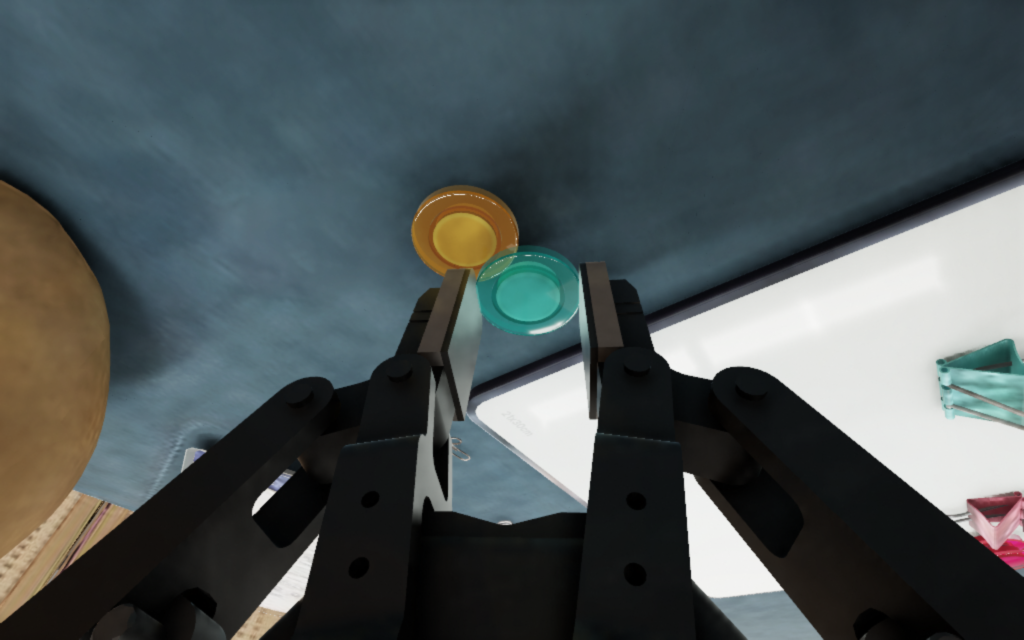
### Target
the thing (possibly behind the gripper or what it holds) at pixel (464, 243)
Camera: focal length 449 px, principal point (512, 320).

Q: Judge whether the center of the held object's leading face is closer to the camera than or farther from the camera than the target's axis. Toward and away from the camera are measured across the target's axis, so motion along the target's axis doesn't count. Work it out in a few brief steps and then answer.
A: Leading end at (528, 286), target at (464, 243)
Gap along the axis ≈ 4.0 mm
Pushed straight on, it lands at (528, 277)
Its miss has a component of 26.0 px farther from the camera
Scale that way ≈ 2.78 px/mm
Offset = 26.0 / 2.78 = 9.4 mm
=> farther
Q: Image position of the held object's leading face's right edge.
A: (579, 292)
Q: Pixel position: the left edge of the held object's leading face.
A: (476, 279)
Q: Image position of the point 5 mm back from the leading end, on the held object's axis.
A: (528, 297)
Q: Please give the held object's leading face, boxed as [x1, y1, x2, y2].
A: [476, 242, 580, 323]
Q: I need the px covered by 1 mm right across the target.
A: 3.6
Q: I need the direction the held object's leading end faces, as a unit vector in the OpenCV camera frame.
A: [0.05, -0.68, 0.73]
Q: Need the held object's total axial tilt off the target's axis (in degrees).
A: 1°
